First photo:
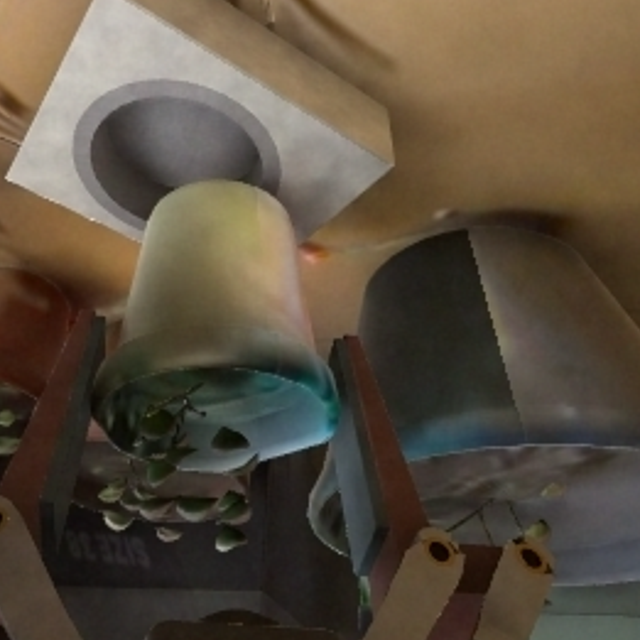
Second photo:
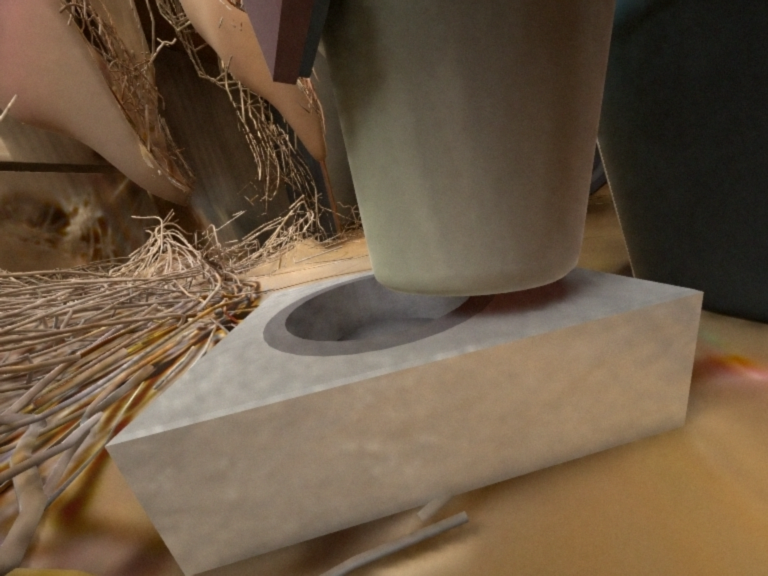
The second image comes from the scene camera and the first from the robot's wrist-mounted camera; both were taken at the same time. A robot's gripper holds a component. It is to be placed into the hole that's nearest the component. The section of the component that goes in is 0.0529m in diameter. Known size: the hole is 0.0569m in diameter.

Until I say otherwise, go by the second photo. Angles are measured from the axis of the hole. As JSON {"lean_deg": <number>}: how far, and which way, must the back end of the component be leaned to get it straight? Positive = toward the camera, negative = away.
{"lean_deg": 3}

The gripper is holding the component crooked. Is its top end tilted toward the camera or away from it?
away

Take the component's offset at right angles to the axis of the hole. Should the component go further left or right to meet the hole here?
left

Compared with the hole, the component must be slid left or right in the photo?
Left

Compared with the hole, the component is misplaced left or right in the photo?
Right

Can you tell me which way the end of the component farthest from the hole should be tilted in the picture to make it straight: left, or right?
Left

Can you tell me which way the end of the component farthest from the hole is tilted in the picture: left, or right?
Right

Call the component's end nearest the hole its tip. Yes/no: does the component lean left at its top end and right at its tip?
no

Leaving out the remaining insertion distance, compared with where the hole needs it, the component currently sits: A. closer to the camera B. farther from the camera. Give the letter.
A

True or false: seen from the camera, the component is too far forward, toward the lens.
True

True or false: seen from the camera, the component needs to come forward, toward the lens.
False
